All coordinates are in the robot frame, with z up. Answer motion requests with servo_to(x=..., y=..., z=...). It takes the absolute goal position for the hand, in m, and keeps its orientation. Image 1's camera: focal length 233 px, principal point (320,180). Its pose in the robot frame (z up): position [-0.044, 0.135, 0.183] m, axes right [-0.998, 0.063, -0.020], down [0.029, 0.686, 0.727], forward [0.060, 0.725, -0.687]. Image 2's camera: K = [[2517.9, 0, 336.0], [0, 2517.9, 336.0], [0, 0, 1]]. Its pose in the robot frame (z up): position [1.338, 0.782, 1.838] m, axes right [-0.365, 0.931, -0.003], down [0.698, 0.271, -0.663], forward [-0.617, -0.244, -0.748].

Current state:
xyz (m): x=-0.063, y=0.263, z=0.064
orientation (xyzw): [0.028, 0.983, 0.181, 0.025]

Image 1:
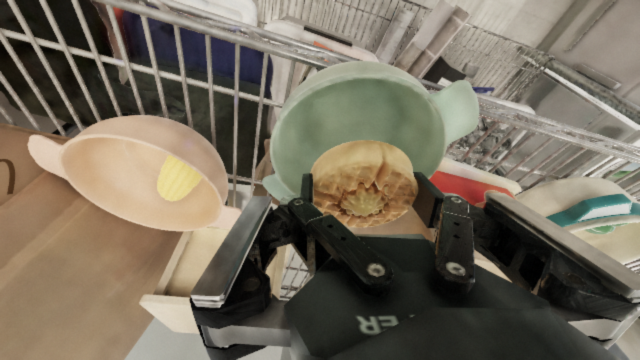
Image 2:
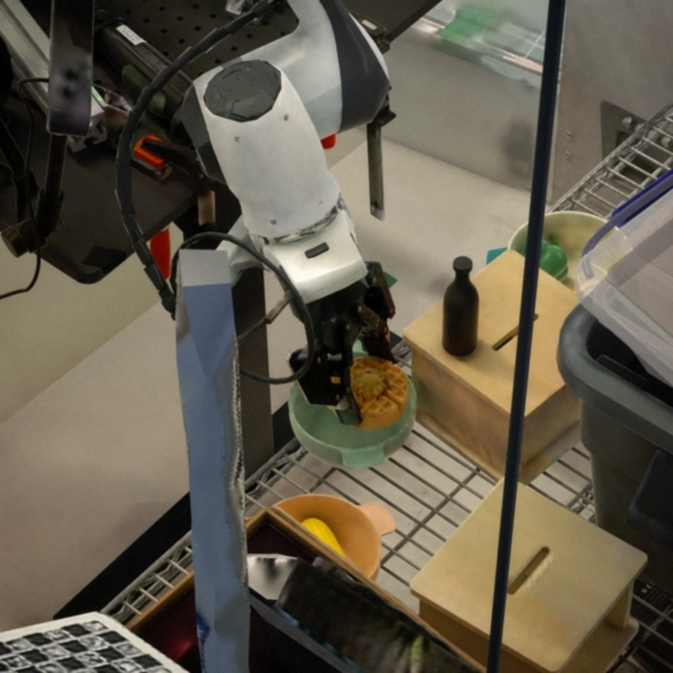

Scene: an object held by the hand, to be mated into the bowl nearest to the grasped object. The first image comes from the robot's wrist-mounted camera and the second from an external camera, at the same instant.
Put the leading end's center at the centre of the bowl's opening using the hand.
servo_to(x=-0.059, y=0.248, z=0.062)
